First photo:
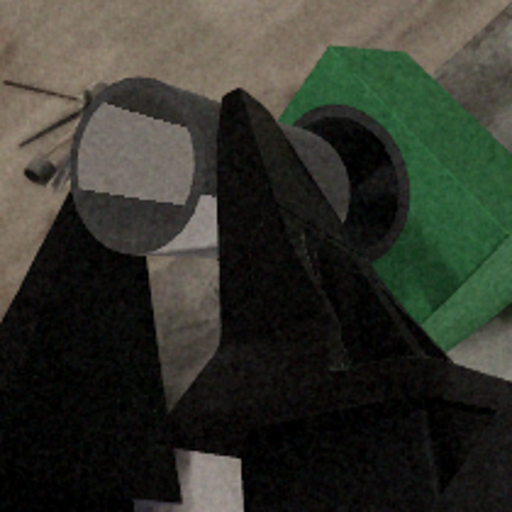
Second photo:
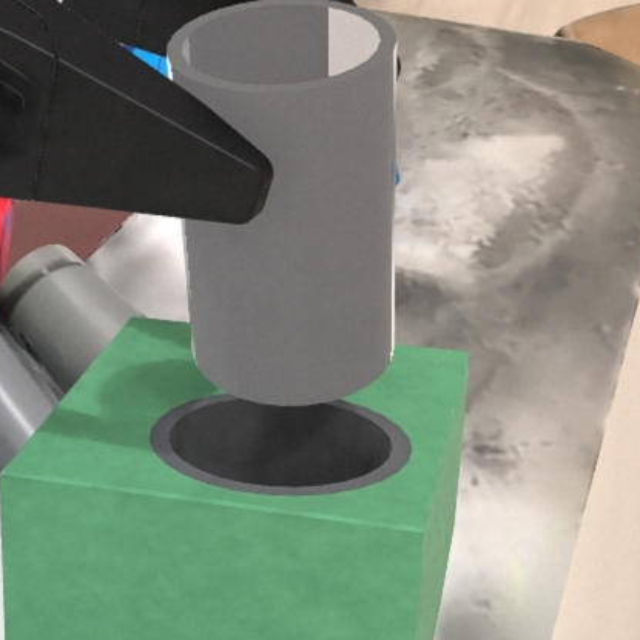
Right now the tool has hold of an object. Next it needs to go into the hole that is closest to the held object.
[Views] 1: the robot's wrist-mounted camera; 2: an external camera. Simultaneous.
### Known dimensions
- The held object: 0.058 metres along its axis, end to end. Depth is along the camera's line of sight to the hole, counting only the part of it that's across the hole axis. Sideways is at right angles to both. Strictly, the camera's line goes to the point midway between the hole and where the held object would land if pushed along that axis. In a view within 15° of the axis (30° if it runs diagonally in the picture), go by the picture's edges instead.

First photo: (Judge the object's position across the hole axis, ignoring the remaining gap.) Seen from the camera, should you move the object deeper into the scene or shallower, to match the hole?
Shallower
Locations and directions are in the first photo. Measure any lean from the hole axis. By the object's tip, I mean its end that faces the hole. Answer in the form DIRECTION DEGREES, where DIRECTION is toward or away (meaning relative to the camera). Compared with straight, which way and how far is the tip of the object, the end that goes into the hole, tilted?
away 13.2
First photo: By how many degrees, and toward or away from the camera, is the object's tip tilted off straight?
13.2 degrees, away from the camera.
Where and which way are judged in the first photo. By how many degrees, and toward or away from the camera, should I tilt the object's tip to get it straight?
13.2 degrees, toward the camera.
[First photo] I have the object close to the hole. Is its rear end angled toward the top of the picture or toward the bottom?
Top
